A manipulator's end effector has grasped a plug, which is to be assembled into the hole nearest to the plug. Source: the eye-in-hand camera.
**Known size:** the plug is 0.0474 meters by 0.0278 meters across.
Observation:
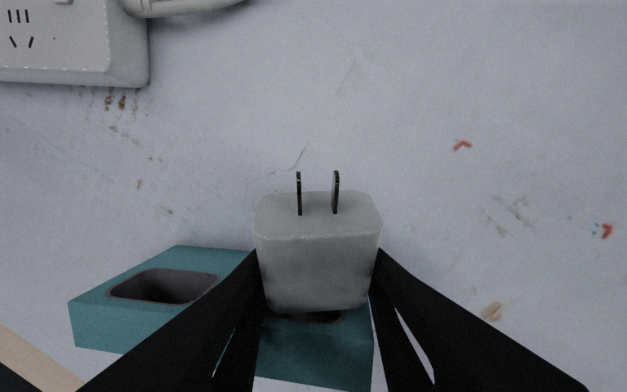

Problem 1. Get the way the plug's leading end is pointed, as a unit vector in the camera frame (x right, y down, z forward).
[0.00, 0.82, 0.57]
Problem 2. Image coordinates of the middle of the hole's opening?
[293, 298]
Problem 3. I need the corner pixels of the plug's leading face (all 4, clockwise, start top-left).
[270, 266], [356, 262], [369, 309], [266, 316]
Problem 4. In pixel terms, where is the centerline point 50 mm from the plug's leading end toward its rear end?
[317, 206]
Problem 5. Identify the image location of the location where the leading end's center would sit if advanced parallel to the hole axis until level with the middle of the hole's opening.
[315, 299]
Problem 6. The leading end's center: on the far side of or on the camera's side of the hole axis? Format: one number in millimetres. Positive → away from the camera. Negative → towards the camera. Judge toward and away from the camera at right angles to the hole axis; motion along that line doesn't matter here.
-0.8
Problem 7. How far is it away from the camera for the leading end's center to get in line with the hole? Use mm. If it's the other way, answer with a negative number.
0.8
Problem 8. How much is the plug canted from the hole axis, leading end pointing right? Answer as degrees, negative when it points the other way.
1.6
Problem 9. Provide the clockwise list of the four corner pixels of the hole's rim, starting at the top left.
[258, 278], [343, 287], [341, 325], [233, 311]
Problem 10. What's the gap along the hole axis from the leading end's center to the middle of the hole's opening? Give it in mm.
7.1 mm
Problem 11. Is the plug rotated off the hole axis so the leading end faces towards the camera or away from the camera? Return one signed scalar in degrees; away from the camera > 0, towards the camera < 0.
24.4
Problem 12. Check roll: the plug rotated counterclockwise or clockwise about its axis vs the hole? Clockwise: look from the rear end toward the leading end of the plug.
counterclockwise
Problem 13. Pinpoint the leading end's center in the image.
[316, 286]
